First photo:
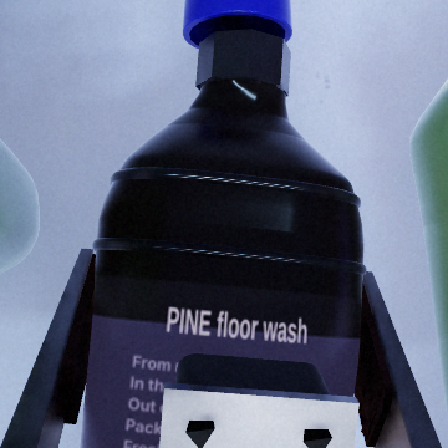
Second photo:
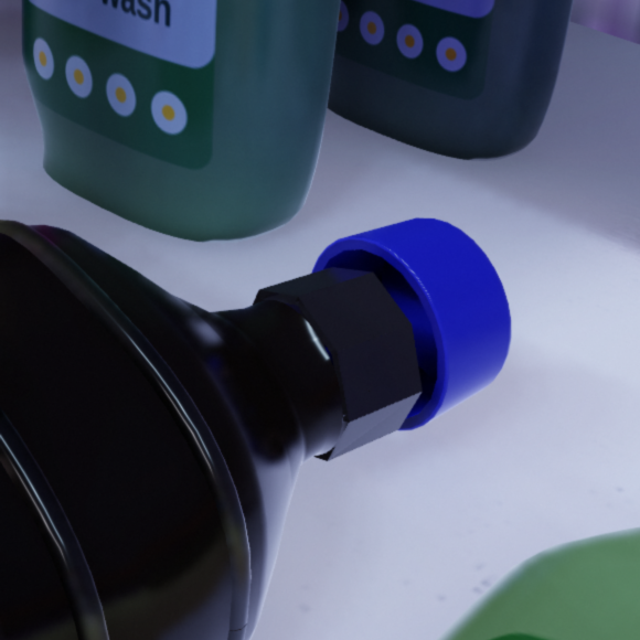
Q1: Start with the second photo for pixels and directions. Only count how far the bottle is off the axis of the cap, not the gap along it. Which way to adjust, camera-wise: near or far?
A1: Far.
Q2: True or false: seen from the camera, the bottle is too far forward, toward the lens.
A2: True
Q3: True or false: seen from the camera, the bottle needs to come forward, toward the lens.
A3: False
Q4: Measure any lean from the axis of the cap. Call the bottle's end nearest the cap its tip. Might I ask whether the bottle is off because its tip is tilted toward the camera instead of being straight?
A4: Yes
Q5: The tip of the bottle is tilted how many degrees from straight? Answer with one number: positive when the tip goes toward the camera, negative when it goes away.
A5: +3°
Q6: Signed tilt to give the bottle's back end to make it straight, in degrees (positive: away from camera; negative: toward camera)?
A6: -3°
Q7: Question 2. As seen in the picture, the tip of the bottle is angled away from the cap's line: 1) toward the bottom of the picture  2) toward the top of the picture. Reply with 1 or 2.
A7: 1
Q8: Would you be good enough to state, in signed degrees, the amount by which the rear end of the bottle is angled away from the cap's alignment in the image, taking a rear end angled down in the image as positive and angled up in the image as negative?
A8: -3°
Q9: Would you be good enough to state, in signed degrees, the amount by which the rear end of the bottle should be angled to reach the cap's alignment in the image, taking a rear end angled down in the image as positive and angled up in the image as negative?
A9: +3°
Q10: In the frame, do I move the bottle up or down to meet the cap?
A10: up
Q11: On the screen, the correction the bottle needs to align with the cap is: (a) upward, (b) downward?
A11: (a) upward
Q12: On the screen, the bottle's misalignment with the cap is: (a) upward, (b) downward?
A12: (b) downward
